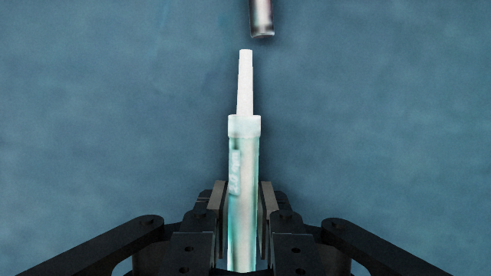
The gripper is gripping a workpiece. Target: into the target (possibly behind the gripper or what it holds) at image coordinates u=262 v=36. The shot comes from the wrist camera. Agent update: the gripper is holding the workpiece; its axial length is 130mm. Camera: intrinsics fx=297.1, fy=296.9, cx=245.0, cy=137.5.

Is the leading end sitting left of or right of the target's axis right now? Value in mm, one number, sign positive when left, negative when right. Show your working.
Leading end at [246, 50], target at [262, 36]
Gap along the axis ≈ 5.2 mm
Pushed straight in, it lands at [245, 38]
Its miss has a component of 17.8 px left
Scale that way ≈ 2.16 px/mm
Offset = 17.8 / 2.16 = 8.2 mm
Final answer: 8.2
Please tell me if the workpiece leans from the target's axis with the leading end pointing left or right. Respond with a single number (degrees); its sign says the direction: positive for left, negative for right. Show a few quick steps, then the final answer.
Leading end at [246, 50]
50 mm back along its center line: [243, 154]
If it were straight, that would be at [254, 152]
The difference has a component of 10.6 px left
At about 1.99 px/mm, that's 10.6 / 1.99 = 5.3 mm
Its back end leans asin(5.3 / 50) = 6° that way, so its leading end points right
Final answer: -6
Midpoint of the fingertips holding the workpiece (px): [242, 204]
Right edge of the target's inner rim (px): [272, 35]
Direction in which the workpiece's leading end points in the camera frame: [0.02, -0.99, -0.14]
